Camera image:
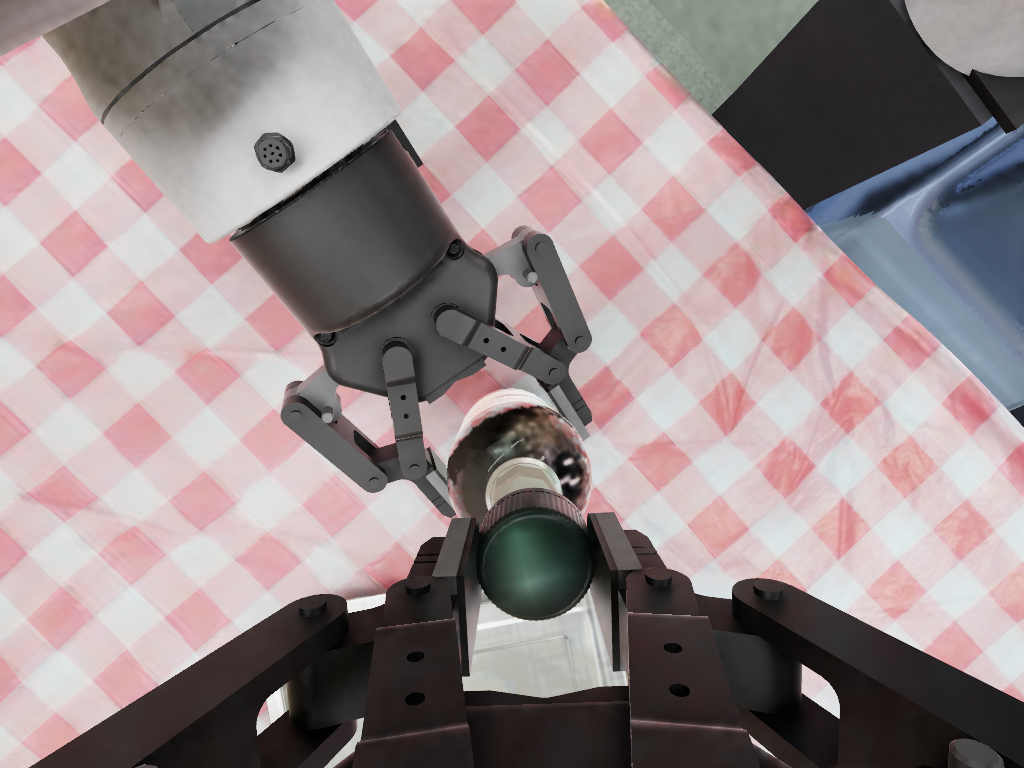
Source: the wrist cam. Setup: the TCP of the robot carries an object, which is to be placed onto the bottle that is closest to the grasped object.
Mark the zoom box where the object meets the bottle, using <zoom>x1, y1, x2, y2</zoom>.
<zoom>440, 420, 640, 620</zoom>
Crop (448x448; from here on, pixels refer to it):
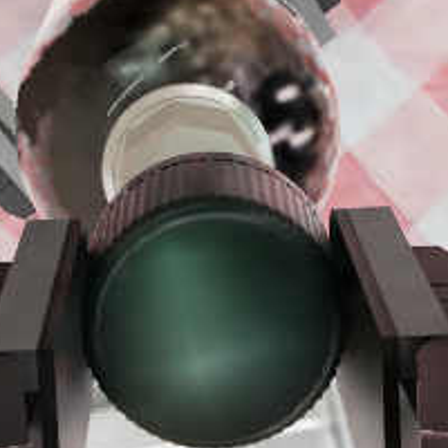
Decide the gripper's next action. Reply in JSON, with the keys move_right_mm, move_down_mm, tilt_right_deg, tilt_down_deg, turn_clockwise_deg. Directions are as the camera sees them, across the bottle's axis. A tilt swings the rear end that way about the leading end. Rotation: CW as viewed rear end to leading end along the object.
{"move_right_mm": 0.8, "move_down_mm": 1.9, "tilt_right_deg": 3, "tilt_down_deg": -4, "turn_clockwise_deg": 0}
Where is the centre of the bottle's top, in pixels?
(194, 193)
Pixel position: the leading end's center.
(210, 268)
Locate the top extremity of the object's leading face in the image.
(210, 150)
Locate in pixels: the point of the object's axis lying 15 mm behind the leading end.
(213, 321)
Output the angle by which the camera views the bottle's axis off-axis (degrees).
15°
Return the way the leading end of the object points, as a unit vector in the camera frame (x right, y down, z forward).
[0.01, -0.12, 0.99]
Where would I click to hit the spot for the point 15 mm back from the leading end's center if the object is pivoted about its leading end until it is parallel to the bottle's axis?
(220, 310)
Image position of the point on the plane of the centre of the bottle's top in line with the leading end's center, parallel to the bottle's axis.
(188, 180)
